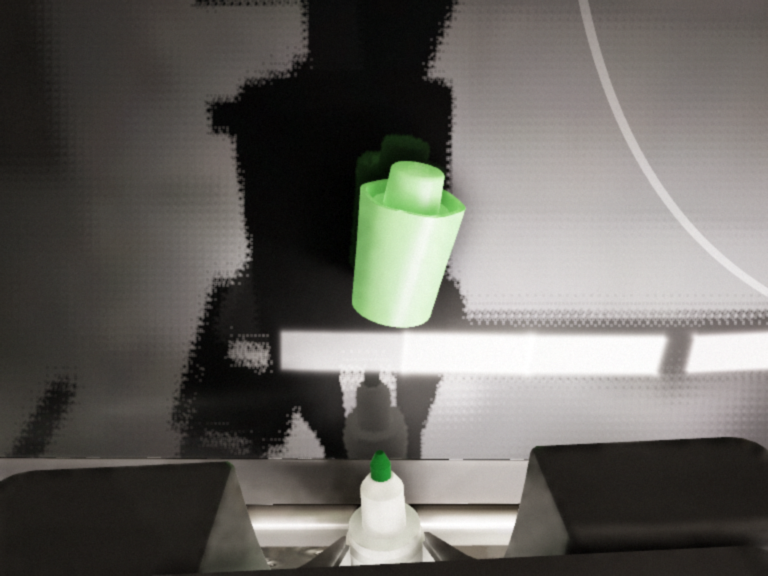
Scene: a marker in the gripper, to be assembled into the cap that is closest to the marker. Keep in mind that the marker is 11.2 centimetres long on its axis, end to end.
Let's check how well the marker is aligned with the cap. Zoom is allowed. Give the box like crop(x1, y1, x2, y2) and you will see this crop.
crop(200, 180, 560, 540)
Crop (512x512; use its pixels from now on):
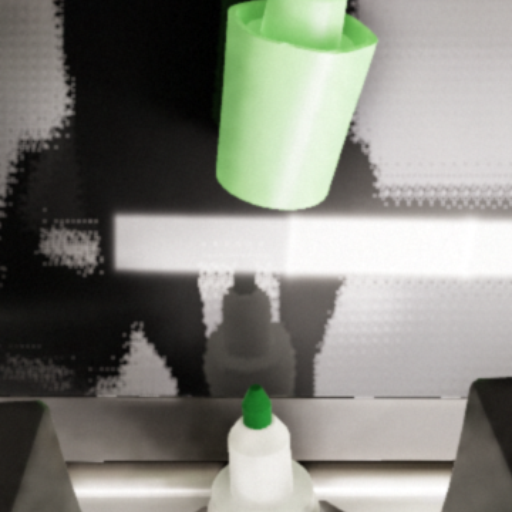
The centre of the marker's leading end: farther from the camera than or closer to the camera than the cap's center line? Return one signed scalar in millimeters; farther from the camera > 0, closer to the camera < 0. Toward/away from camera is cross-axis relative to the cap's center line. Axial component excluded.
-6.4
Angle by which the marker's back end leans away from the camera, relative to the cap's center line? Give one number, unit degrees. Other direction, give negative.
-2.2
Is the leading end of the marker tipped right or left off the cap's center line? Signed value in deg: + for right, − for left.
-12.8
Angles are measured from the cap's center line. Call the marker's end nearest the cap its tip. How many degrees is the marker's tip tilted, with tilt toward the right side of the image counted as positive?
-12.8°
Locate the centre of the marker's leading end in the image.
(255, 386)
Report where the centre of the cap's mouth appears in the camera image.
(272, 180)
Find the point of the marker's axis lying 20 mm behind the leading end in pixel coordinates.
(262, 492)
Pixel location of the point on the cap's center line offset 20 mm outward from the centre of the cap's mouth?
(249, 298)
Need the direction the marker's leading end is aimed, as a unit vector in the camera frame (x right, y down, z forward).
[-0.05, -0.92, -0.39]
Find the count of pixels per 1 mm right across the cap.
7.3
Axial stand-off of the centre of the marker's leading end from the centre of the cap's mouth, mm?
30.6 mm
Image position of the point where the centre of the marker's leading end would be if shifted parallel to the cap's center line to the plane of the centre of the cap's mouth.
(293, 207)
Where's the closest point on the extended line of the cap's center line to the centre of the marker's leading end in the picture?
(238, 354)
